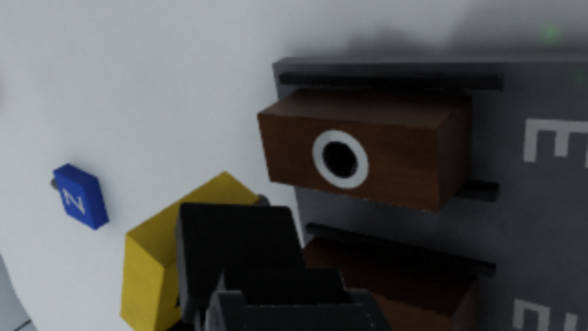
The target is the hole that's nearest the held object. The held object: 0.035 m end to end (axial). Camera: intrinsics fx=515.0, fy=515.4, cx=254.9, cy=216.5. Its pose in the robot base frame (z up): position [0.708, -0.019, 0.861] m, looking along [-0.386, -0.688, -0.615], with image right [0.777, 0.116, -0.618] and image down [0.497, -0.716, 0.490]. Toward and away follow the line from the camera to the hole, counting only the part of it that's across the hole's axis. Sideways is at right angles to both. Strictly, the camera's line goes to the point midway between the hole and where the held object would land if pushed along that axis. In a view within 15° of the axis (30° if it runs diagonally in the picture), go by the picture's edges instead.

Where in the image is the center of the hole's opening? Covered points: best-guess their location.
[339, 159]
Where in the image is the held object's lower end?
[263, 202]
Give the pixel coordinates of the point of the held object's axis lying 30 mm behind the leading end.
[159, 279]
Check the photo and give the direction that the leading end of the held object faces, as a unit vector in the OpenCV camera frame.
[0.63, -0.47, 0.62]
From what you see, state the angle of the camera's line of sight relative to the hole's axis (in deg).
40.9 deg
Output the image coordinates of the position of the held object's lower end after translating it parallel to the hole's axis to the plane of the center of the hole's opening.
[306, 169]
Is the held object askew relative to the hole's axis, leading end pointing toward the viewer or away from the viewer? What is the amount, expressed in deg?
0.0 deg
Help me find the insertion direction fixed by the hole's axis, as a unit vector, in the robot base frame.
[0.00, 0.00, -1.00]
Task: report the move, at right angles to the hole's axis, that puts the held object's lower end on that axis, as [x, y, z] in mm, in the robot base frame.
[7.4, 7.1, 0.0]
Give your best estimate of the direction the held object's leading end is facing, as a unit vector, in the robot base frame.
[0.02, -0.01, -1.00]
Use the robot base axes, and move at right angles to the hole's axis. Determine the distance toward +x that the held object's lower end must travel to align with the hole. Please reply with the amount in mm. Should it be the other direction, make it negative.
+7
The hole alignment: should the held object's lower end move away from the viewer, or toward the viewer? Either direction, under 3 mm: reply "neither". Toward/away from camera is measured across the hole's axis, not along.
Toward
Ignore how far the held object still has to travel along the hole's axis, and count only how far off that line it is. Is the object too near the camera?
No
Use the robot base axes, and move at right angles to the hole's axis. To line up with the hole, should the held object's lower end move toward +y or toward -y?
+y
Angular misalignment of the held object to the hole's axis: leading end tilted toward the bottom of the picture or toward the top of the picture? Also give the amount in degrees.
Down, 1.1 deg
